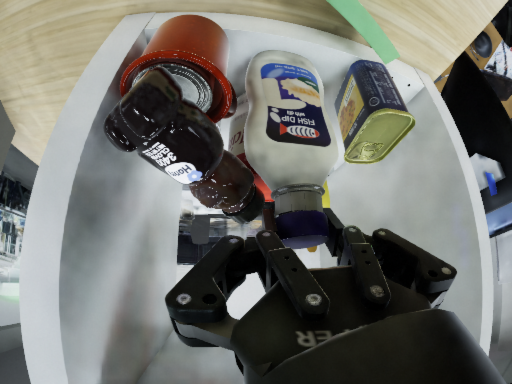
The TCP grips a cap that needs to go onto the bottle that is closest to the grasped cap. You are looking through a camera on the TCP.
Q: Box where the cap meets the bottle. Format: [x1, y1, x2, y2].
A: [250, 170, 350, 270]
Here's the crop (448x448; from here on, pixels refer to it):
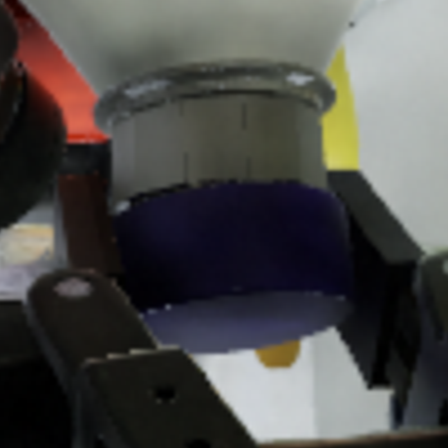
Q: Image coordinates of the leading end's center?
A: (220, 226)
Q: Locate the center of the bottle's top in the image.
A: (221, 207)
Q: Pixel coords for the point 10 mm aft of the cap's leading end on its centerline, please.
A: (226, 286)
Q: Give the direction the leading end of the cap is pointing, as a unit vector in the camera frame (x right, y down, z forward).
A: [-0.02, -0.89, 0.46]
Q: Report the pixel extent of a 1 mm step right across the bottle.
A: 6.2
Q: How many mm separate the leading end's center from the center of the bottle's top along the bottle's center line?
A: 3.1 mm
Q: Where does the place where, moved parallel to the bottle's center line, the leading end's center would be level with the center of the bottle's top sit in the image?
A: (219, 208)
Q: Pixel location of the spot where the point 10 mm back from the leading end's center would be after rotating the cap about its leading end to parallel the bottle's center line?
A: (223, 288)
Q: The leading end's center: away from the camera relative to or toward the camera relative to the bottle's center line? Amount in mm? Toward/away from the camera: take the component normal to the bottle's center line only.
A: Can't tell exactly from this view: somewhere between 11.0 mm toward and 3.0 mm away. A closer look or another angle would help.
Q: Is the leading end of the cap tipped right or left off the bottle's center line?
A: Left
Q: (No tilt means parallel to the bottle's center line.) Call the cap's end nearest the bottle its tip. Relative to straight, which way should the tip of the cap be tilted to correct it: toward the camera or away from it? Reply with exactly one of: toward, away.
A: toward
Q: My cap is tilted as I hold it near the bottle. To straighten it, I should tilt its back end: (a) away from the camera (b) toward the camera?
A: a
